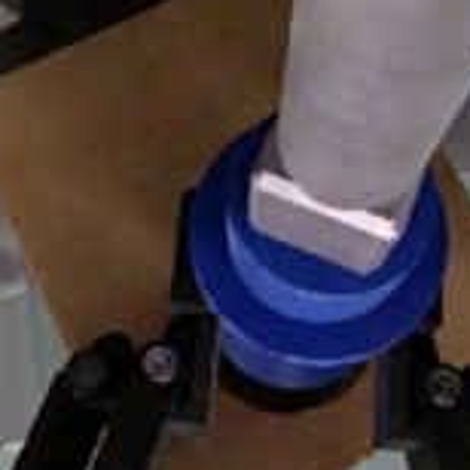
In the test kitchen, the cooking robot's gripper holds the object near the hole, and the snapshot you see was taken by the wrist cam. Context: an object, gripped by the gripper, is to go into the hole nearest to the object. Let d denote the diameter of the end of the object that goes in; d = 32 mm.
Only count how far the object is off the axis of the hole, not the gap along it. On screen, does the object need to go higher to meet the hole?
No

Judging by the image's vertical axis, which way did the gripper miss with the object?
Up

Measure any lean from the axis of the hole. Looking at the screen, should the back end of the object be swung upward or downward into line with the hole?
downward

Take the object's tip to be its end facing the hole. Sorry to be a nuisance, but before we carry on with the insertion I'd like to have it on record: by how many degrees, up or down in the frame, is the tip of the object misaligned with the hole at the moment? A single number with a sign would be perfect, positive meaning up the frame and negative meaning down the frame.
-3°

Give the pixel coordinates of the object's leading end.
(295, 298)

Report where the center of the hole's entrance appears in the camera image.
(287, 318)

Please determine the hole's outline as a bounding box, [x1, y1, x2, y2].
[194, 228, 378, 414]

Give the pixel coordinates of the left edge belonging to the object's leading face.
(207, 298)

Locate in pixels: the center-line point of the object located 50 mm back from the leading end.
(323, 218)

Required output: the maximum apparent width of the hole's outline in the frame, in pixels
187 px

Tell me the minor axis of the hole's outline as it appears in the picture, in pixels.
183 px

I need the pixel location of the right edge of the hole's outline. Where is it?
(378, 318)

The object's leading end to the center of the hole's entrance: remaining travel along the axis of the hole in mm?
Can't tell exactly when looking along the axis: about 0 to 12 mm. A side view would help.

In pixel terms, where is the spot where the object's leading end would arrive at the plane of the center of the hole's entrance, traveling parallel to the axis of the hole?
(292, 304)

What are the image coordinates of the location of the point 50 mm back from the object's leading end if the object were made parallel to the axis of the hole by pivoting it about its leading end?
(317, 242)
